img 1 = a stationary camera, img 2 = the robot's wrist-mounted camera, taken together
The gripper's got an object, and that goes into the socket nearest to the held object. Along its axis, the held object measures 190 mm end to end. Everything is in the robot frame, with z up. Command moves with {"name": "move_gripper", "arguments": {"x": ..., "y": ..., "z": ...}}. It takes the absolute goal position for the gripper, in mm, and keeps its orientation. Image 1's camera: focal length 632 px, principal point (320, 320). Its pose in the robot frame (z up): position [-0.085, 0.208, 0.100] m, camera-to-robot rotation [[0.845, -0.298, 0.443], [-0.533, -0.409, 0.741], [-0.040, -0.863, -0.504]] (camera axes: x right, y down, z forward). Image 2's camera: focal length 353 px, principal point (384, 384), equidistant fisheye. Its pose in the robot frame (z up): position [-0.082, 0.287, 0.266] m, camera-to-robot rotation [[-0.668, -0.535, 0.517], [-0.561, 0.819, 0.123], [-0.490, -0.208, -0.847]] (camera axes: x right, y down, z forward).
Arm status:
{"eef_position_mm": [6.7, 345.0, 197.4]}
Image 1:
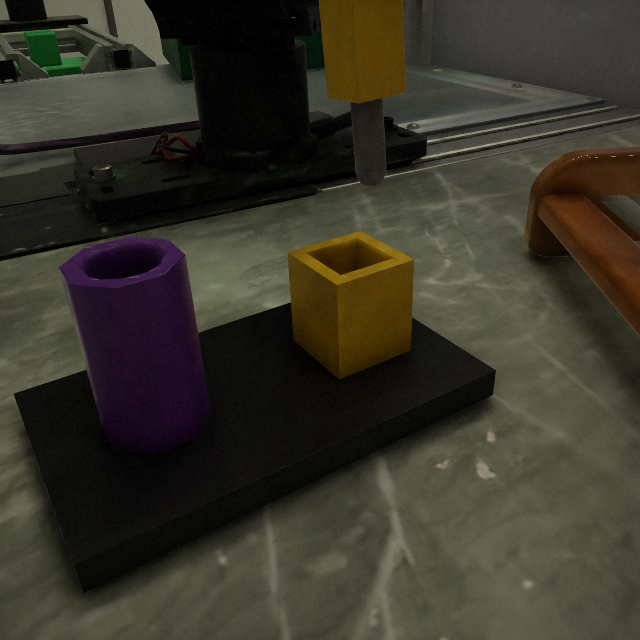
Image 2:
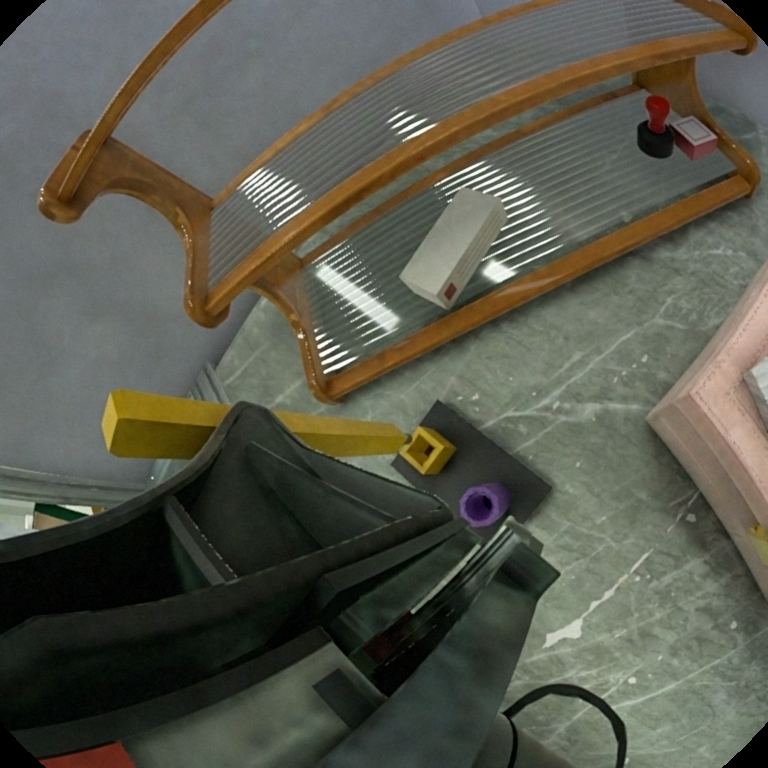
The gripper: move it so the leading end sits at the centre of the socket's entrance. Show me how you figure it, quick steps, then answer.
Now at [6.7, 345.0, 197.4]
Move by [-3.7, 5.5, -21.7]
x: 6.7 - 3.7 = 3.0
y: 345.0 + 5.5 = 350.5
z: 197.4 - 21.7 = 175.7
So: {"name": "move_gripper", "arguments": {"x": 3.0, "y": 350.5, "z": 175.7}}
